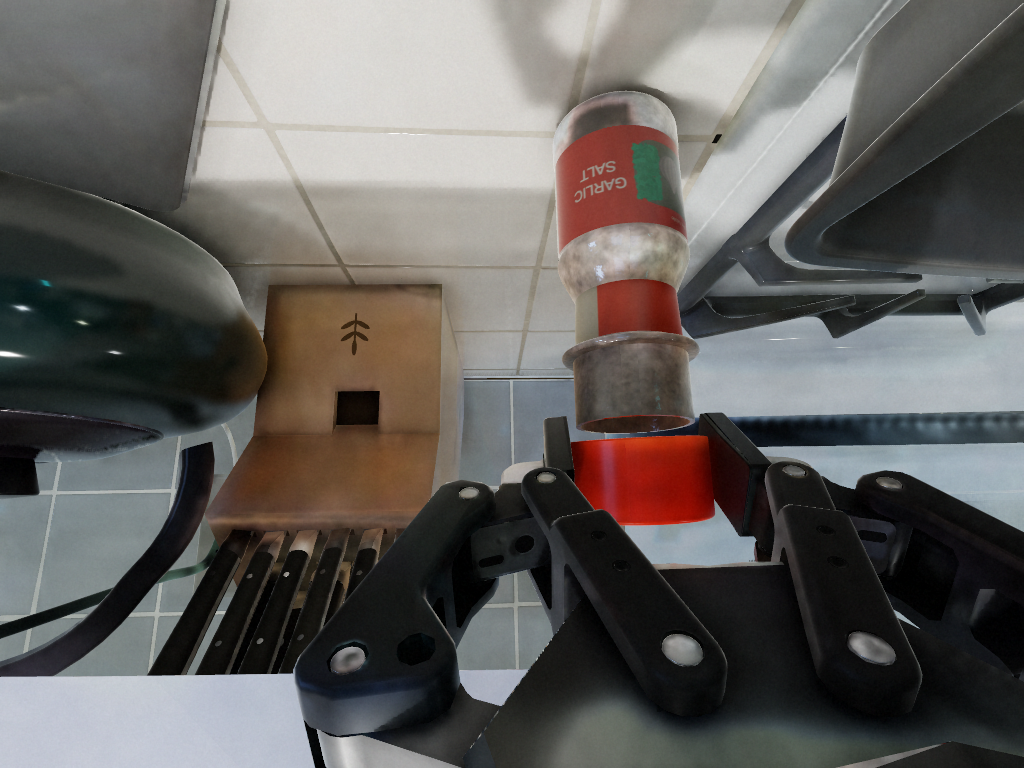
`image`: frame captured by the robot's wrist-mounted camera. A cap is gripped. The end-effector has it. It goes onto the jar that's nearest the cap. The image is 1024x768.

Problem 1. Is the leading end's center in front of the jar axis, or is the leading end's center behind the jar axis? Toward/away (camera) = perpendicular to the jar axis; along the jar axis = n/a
In front

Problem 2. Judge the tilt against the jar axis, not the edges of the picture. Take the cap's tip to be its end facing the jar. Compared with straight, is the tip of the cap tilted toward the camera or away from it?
The tip is tilted 5° toward the camera.

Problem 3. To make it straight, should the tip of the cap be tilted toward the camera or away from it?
The tip should be tilted 5° away from the camera.
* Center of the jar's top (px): (634, 425)
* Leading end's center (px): (635, 439)
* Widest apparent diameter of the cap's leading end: 141 px
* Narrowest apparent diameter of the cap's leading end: 5 px
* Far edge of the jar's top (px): (634, 433)
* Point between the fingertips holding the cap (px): (629, 438)
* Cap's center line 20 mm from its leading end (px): (640, 505)
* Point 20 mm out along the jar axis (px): (638, 487)
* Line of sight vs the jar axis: 81 degrees
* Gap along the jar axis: 5.5 mm
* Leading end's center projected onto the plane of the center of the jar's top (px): (633, 422)
